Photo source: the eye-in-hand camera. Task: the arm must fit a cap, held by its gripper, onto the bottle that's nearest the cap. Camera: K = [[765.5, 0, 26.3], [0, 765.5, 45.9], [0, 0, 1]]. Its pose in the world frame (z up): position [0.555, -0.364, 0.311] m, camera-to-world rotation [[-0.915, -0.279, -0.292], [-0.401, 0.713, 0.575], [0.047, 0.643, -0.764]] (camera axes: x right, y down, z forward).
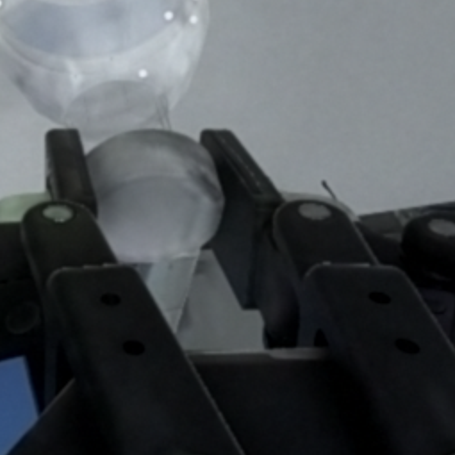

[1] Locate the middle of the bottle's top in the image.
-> [122, 146]

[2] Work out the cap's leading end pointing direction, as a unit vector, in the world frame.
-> [-0.02, 0.00, -1.00]

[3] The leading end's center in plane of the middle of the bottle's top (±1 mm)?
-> no

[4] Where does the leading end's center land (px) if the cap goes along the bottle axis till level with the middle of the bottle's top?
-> [134, 135]

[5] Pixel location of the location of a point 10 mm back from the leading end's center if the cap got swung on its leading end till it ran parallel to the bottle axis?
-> [151, 213]

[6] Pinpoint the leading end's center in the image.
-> [142, 175]

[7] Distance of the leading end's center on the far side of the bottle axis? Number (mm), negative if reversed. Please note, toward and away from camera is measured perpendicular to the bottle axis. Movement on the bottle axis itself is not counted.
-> -3

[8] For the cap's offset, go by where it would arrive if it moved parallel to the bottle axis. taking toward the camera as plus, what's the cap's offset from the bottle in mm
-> +3 mm

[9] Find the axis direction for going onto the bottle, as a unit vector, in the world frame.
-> [0.00, 0.00, -1.00]

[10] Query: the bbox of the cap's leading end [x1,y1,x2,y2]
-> [73, 126, 213, 219]

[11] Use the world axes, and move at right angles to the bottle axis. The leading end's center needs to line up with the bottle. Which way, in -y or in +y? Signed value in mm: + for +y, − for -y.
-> 4

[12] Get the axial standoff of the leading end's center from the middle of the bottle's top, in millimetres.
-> 12
